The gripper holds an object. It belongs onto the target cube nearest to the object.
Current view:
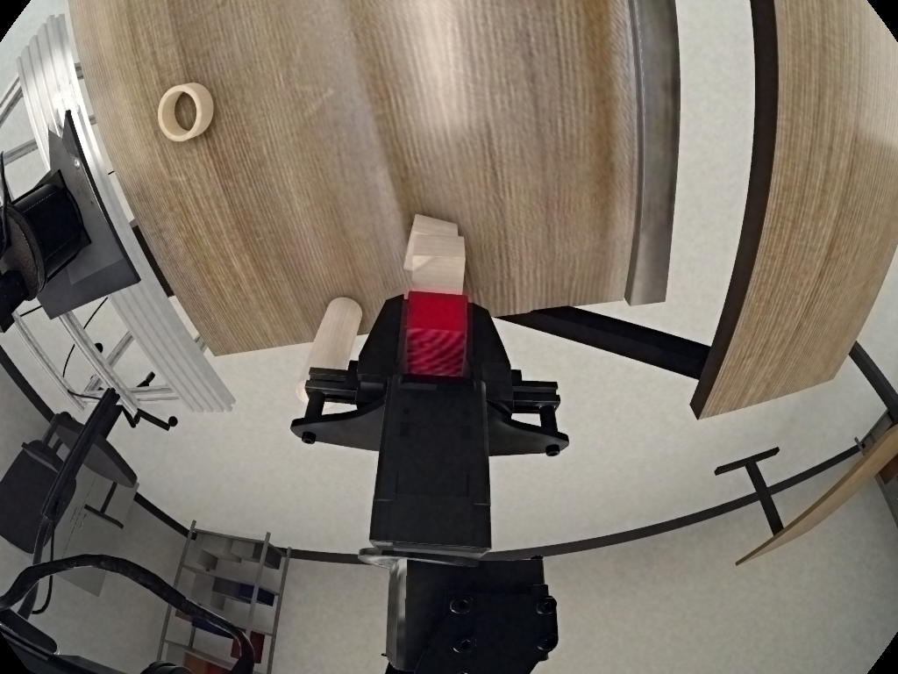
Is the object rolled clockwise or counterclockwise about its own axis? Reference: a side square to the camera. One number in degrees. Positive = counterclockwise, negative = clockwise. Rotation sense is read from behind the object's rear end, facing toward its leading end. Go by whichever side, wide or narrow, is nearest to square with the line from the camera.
-3
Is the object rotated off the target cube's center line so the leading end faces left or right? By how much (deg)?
0°
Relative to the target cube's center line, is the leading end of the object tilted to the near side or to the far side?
far side
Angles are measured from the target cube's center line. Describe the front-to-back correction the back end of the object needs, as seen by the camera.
Leaning away from the camera
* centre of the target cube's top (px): (437, 279)
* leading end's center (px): (436, 318)
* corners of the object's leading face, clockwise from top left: (408, 290), (468, 295), (461, 343), (406, 339)
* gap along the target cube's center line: 36.8 mm
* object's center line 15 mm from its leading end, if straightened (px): (435, 337)
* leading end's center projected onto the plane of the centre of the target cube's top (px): (437, 279)
